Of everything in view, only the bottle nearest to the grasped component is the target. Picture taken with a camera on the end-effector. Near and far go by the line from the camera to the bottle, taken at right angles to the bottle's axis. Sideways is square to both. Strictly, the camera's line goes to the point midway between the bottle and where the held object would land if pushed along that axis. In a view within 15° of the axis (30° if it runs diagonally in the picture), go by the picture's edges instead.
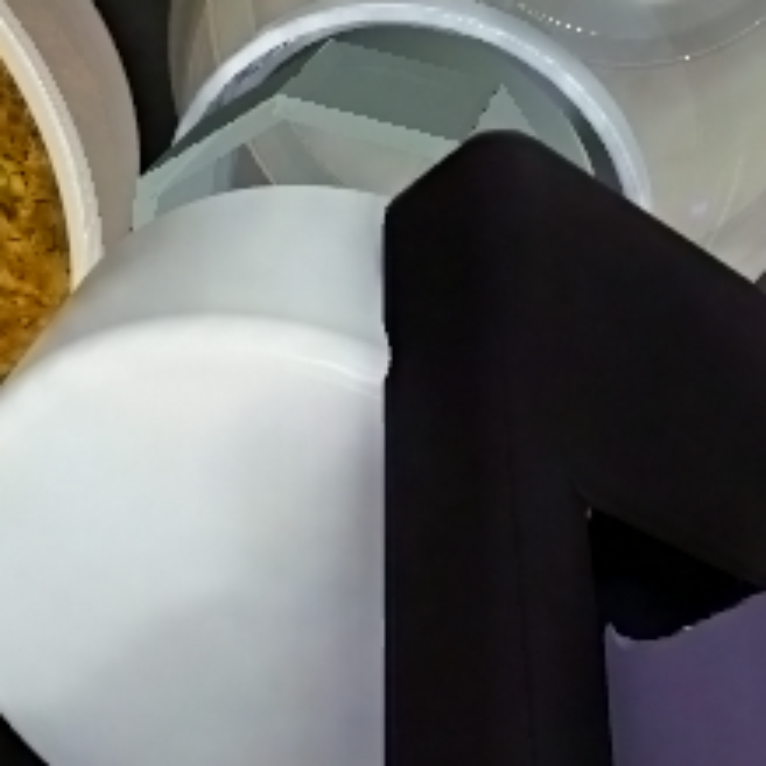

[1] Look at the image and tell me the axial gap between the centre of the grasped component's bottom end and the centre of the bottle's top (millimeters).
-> 9 mm
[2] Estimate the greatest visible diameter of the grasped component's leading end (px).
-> 630 px
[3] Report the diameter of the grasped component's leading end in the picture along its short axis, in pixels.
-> 497 px
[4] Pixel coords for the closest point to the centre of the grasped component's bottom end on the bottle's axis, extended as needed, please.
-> (280, 405)
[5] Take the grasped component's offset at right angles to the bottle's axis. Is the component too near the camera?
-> No
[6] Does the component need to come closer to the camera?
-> Yes.
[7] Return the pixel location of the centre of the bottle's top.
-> (332, 323)
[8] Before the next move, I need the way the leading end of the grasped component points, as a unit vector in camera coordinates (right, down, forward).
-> [0.23, -0.41, 0.88]
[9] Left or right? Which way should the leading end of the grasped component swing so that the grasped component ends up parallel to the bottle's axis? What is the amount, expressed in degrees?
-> right, 3 deg
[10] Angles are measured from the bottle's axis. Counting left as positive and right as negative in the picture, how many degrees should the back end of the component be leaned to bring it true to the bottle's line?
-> 3°
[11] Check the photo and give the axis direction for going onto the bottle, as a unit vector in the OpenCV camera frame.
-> [0.27, -0.38, 0.88]
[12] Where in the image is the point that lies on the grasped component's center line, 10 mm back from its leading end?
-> (285, 586)
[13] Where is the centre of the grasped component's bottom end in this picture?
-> (338, 464)
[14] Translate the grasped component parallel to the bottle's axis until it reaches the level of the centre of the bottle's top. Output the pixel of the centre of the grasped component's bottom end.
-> (385, 377)
